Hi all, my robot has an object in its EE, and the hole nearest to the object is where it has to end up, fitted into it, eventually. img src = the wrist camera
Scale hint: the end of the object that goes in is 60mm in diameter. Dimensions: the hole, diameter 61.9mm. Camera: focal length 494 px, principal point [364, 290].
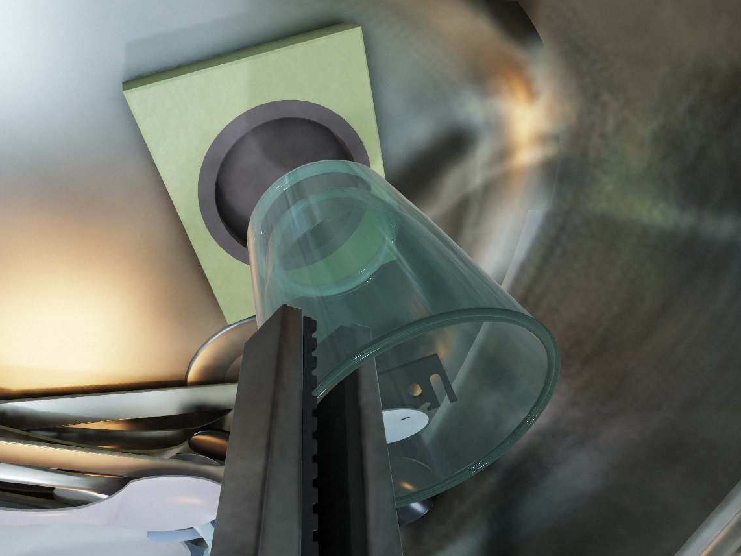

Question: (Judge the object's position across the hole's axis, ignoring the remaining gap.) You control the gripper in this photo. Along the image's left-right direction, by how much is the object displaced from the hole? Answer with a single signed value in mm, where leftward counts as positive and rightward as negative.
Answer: -3.4 mm
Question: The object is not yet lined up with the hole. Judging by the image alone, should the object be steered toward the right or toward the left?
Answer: Toward the left
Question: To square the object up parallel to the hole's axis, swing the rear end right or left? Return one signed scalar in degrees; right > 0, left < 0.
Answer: +3
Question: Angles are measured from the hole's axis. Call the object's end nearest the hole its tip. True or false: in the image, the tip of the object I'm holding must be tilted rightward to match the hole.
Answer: False
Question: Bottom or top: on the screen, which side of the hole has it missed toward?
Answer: bottom
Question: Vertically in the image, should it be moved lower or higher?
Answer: Higher
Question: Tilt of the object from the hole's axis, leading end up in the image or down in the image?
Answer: Up
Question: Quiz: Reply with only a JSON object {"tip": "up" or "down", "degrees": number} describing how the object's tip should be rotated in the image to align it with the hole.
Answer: {"tip": "down", "degrees": 6}
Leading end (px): [324, 230]
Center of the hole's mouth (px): [290, 192]
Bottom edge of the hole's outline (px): [296, 256]
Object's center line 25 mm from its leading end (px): [345, 268]
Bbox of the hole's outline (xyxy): [214, 117, 357, 257]
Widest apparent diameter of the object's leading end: 154 px
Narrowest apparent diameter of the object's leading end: 127 px
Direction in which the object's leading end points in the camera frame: [-0.33, -0.61, 0.72]
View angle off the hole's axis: 26°
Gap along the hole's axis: 34.4 mm
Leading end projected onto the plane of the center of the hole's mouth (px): [298, 197]
